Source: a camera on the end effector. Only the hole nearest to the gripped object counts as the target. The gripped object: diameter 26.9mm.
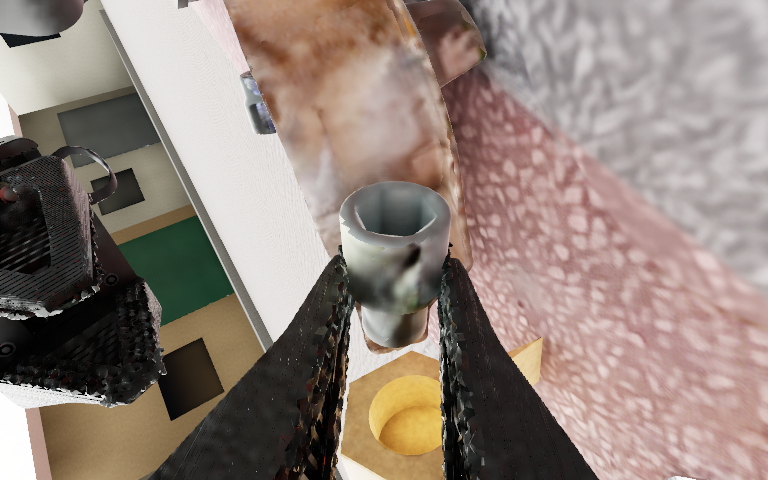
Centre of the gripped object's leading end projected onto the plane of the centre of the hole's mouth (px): [411, 406]
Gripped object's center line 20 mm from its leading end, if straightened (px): [384, 272]
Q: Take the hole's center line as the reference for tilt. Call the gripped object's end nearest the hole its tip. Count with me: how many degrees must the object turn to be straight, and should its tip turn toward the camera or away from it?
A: 7 degrees, toward the camera.
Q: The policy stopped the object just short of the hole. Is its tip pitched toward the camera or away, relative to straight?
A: Its tip is pitched away from the camera.
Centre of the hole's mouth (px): [412, 411]
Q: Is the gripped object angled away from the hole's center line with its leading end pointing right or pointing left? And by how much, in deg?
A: 8° left
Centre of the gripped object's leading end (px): [394, 322]
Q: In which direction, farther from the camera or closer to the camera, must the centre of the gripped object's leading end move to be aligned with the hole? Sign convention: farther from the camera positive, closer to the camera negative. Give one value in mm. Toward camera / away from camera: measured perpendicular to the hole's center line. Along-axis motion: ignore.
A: -2.3
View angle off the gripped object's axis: 39°
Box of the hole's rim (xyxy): [368, 375, 457, 455]
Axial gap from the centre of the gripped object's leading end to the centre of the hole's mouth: 42.5 mm
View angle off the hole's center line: 34°
